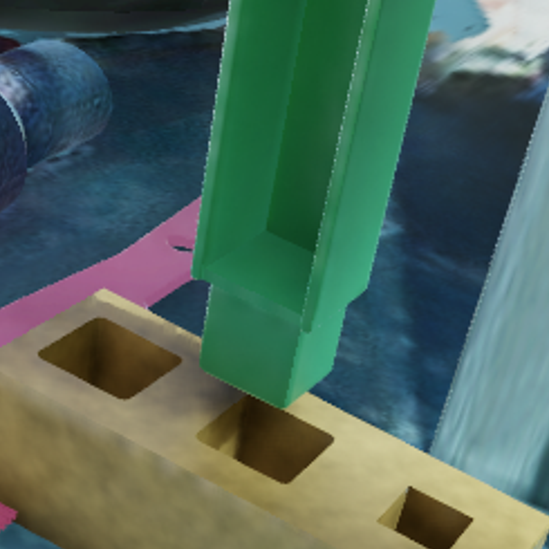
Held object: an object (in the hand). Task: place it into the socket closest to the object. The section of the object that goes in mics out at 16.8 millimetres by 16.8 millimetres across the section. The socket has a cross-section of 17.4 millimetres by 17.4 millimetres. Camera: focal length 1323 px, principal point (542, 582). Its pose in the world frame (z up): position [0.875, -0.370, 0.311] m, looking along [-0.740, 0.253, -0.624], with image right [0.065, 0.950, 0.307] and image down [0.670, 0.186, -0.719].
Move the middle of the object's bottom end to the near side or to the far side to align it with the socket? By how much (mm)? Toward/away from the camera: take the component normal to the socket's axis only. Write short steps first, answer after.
Leading end at (265, 372), socket at (267, 437)
Gap along the axis ≈ 5.8 mm
Pushed straight in, it lands at (259, 400)
Its miss has a component of 34.8 px to the far side
Scale that way ≈ 3.51 px/mm
Offset = 34.8 / 3.51 = 9.9 mm
Answer: 9.9 mm to the near side

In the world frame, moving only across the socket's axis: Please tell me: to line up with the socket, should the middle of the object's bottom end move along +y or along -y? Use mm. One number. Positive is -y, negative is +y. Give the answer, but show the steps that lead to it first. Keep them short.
Move right ≈ 2.5 mm, along [0.03, 1.00, 0.00]
Move to the far side ≈ -9.9 mm, along [-1.00, 0.03, 0.00]
y: 2.5 × 1.0 + -9.9 × 0.03 = 2.2 mm
Answer: -2.2

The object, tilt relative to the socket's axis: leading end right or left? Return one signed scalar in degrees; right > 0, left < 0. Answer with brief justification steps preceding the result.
Leading end at (265, 372)
50 mm back along its center line: (321, 83)
If it were straight, that would be at (327, 85)
The difference has a component of 5.9 px left
At about 7.22 px/mm, that's 5.9 / 7.22 = 0.8 mm
Its upper end leans asin(0.8 / 50) = 1° that way, so its leading end points right
Answer: 1

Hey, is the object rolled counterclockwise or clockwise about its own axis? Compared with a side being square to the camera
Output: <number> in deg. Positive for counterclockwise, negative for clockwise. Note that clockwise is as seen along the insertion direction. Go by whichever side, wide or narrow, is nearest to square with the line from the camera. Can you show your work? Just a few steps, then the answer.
Across its leading end, its midline runs from (221, 350) to (309, 393)
Square to the camera, that would run from (214, 360) to (315, 383)
So it's rolled about 25° clockwise
Answer: -25

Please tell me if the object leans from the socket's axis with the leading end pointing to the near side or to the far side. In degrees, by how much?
0 degrees

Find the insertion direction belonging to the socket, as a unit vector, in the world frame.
[0.00, 0.00, -1.00]

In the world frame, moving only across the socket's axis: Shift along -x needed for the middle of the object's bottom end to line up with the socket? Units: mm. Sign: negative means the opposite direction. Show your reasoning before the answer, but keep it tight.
Move right ≈ 2.5 mm, along [0.03, 1.00, 0.00]
Move to the far side ≈ -9.9 mm, along [-1.00, 0.03, 0.00]
x: 2.5 × 0.03 + -9.9 × -1.0 = 10.0 mm
Answer: -10.0

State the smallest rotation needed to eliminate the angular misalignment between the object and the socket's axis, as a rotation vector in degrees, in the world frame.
[-1, 0, 0]

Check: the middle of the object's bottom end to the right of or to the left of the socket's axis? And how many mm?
2.5 mm left

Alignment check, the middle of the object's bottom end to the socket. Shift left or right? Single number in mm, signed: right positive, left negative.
2.5

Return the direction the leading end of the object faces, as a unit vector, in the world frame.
[0.00, 0.02, -1.00]

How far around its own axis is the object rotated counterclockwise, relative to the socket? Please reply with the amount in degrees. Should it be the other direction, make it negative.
0
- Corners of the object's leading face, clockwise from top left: (193, 370), (248, 331), (333, 373), (283, 415)
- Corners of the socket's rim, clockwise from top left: (191, 437), (249, 392), (338, 438), (286, 486)
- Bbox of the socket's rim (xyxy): [191, 392, 338, 486]
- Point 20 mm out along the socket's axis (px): (289, 335)
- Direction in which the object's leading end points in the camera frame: [-0.29, 0.72, 0.63]
